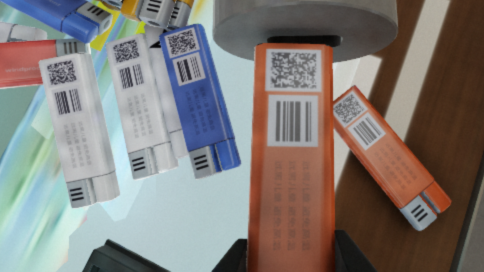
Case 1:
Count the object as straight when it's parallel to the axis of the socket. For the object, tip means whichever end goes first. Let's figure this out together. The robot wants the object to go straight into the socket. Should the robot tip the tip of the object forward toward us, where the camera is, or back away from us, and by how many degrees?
Forward toward us, 2 degrees.
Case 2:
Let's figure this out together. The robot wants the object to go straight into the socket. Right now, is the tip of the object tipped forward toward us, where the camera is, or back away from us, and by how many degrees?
Back away from us, 2 degrees.
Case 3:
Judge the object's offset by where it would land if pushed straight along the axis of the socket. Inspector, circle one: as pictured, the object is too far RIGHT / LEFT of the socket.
Left
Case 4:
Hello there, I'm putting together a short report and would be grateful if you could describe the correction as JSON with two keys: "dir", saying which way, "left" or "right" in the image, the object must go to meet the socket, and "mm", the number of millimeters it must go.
{"dir": "right", "mm": 3.8}
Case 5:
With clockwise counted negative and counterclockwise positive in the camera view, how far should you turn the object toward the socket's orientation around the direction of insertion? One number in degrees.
+3°
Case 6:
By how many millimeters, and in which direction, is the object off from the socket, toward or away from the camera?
8.6 mm toward the camera
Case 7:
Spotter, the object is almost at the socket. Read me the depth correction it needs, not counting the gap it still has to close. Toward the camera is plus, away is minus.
-8.6 mm
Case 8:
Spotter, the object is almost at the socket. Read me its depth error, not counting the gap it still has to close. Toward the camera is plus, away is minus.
+8.6 mm
